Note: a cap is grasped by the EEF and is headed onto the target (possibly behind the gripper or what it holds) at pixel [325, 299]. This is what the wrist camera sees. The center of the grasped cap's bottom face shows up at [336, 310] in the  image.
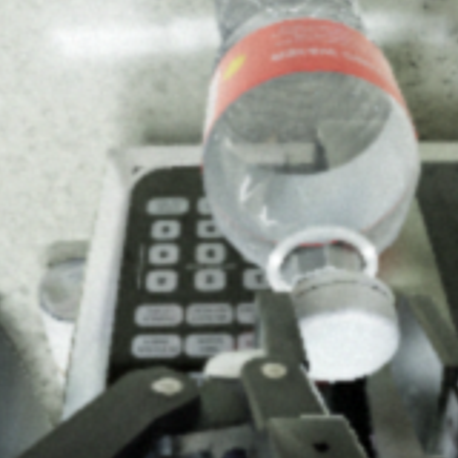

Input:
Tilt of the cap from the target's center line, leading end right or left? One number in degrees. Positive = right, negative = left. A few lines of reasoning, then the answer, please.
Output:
Leading end at [336, 310]
10 mm back along its center line: [341, 343]
If it were straight, that would be at [341, 343]
The difference has a component of 0.1 px right
At about 4.36 px/mm, that's 0.1 / 4.36 = 0.0 mm
Its back end leans asin(0.0 / 10) = 0° that way
Answer: 0
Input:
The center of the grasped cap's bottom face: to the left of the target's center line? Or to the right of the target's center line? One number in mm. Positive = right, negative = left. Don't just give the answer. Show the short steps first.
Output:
Leading end at [336, 310], target at [325, 299]
Gap along the axis ≈ 6.6 mm
Pushed straight on, it lands at [333, 290]
Its miss has a component of 9.4 px right
Scale that way ≈ 4.07 px/mm
Offset = 9.4 / 4.07 = 2.3 mm
Answer: 2.3
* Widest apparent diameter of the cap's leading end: 117 px
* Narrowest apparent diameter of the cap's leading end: 76 px
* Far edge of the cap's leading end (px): [341, 346]
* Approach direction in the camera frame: [-0.02, -0.67, 0.74]
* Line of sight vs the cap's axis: 50 degrees
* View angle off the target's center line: 48 degrees
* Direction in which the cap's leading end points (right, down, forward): [-0.02, -0.68, 0.73]
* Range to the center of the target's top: 18.3 cm
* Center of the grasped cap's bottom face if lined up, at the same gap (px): [328, 319]
